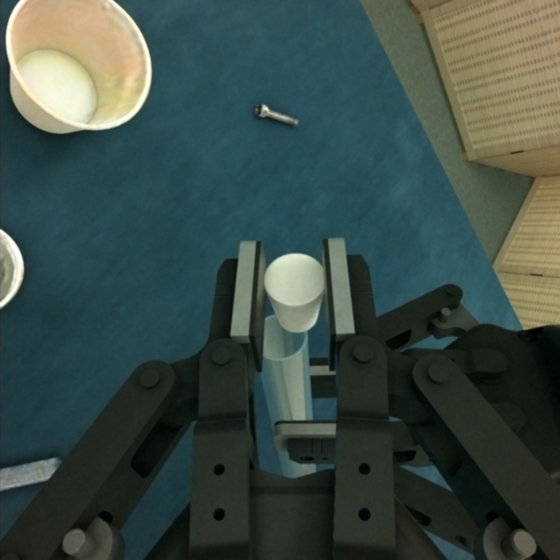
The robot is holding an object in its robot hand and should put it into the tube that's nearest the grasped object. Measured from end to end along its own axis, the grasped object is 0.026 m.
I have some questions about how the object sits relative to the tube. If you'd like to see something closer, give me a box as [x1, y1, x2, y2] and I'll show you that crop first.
[250, 270, 390, 410]
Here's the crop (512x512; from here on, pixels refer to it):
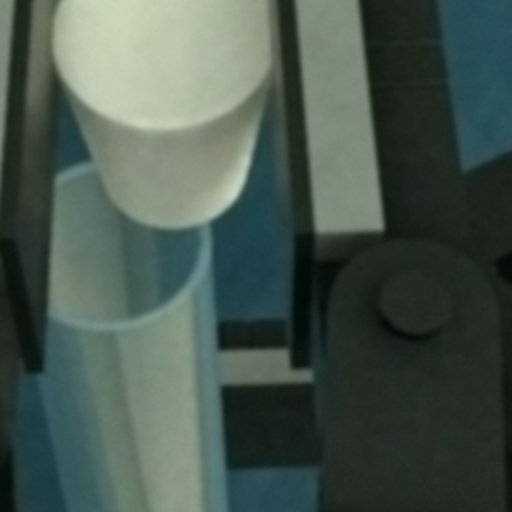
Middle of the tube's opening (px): [109, 239]
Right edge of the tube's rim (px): [198, 228]
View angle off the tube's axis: 33 deg
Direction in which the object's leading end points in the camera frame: [0.06, 0.53, 0.84]
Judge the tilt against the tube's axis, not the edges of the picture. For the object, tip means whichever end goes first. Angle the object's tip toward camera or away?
toward
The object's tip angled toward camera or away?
away
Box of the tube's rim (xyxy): [20, 165, 198, 317]
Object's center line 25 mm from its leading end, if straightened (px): [159, 10]
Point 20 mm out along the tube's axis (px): [92, 125]
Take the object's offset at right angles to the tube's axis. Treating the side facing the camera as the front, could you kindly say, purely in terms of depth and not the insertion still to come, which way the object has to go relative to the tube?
Toward the front
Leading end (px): [173, 165]
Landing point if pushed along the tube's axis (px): [176, 193]
